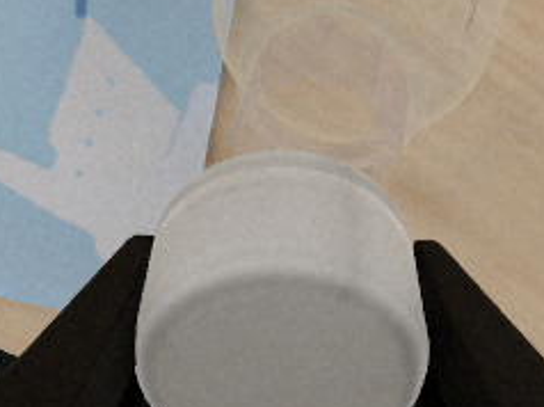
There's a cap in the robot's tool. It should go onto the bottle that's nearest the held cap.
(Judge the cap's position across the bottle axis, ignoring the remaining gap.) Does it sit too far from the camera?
No.
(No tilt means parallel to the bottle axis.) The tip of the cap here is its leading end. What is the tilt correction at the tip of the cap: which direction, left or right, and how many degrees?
Right, 10°
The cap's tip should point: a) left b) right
b
